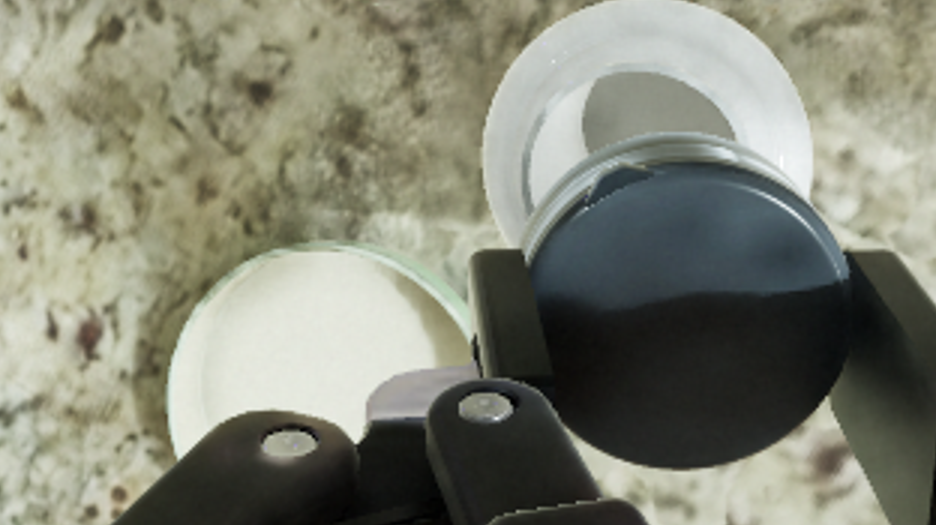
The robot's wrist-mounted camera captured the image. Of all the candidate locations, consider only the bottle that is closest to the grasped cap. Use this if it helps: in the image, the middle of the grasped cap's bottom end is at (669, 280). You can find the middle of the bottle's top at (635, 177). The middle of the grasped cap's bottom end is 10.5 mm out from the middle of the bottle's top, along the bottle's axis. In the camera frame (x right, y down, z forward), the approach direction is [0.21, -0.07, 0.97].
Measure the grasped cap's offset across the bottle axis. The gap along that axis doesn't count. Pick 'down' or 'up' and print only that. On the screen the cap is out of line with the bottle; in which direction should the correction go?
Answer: up

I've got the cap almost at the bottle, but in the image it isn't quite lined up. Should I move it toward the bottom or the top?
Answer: top

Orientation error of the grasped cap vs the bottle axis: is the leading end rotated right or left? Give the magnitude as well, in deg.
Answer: 10° left

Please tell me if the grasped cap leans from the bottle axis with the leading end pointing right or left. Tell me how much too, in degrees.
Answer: 10° left

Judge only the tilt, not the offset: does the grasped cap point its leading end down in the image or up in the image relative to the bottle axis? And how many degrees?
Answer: 12° up

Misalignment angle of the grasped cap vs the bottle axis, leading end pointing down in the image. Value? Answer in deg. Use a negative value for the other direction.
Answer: -12

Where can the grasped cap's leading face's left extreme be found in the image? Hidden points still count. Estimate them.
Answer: (512, 284)

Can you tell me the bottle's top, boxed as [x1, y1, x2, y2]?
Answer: [520, 61, 754, 291]

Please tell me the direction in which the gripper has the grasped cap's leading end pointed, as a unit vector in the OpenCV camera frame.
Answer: [0.03, -0.27, 0.96]

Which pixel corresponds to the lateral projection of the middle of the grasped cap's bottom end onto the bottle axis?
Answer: (631, 186)

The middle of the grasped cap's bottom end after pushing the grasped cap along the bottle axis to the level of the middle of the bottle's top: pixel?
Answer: (670, 266)
